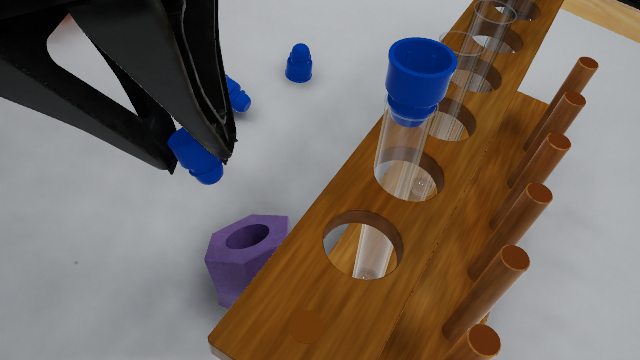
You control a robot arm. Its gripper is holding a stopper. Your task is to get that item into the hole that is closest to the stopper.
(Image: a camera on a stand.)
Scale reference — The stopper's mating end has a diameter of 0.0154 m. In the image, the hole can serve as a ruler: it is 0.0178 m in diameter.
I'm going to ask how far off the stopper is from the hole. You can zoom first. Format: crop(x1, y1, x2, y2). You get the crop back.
crop(110, 60, 330, 280)
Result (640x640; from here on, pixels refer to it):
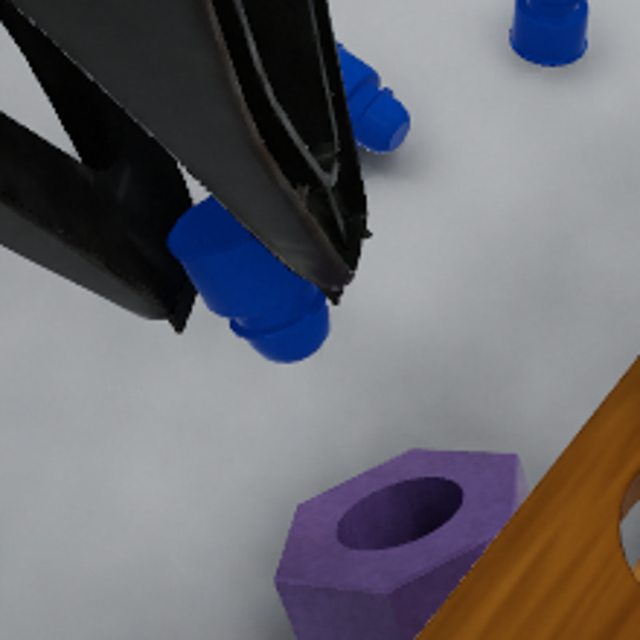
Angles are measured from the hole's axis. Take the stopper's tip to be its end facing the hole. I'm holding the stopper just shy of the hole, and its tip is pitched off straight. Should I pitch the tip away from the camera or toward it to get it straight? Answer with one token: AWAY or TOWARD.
TOWARD
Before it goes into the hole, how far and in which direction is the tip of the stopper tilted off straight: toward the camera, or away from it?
10.6° away from the camera
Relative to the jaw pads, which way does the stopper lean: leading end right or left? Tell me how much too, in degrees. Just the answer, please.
Right, 0.1°
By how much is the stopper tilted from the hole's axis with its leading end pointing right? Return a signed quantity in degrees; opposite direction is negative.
5.7
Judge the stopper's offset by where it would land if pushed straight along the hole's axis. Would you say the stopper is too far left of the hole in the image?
Yes
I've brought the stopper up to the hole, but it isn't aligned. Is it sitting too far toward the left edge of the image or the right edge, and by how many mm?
The left edge, 4.9 mm
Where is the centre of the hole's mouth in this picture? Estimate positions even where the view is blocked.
[399, 512]
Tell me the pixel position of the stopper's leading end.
[299, 346]
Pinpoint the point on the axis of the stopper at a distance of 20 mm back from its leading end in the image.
[232, 215]
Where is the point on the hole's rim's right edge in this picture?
[462, 489]
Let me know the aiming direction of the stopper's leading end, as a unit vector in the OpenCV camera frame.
[0.27, 0.77, 0.57]
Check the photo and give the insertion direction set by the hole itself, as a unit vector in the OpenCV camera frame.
[0.24, 0.88, 0.40]
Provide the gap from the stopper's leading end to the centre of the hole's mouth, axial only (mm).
27.3 mm
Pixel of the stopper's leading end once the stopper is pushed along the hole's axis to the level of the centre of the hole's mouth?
[366, 527]
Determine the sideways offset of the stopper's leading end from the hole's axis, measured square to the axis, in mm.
4.9 mm
